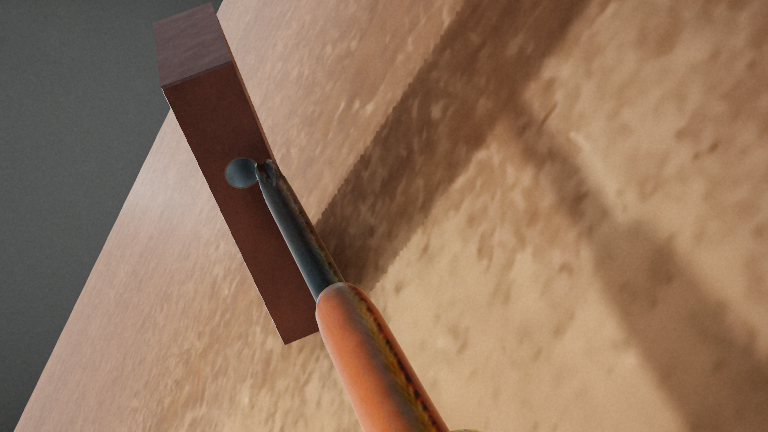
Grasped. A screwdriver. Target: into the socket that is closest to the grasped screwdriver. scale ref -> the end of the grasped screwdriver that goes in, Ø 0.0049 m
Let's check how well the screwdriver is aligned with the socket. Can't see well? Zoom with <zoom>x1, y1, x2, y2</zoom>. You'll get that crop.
<zoom>170, 110, 340, 280</zoom>
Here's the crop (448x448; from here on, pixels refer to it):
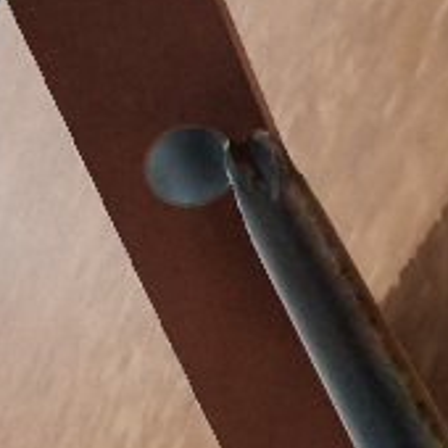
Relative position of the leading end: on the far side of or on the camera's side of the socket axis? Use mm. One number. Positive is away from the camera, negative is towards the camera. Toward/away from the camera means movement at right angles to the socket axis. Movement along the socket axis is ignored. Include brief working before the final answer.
Leading end at (247,148), socket at (190,165)
Gap along the axis ≈ 2.1 mm
Pushed straight in, it lands at (242,134)
Its miss has a component of 15.6 px towards the camera
Scale that way ≈ 13.53 px/mm
Offset = 15.6 / 13.53 = 1.2 mm
Answer: -1.2
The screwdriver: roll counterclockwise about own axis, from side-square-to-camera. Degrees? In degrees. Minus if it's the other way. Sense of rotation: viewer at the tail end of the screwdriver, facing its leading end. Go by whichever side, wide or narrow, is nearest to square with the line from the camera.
-4
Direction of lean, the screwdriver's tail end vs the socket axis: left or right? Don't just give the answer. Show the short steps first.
Leading end at (247,148)
30 mm back along its center line: (393,422)
If it were straight, that would be at (335,405)
The difference has a component of 50.8 px right
At about 18.87 px/mm, that's 50.8 / 18.87 = 2.7 mm
Its tail end leans asin(2.7 / 30) = 5° that way, so its leading end points left
Answer: right
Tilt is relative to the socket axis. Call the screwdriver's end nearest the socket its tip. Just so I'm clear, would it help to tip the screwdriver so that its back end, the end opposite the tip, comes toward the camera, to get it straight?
Yes
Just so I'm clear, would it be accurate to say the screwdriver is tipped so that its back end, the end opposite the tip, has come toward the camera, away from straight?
No
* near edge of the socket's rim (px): (179,130)
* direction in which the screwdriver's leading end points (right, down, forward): [-0.38, -0.54, 0.75]
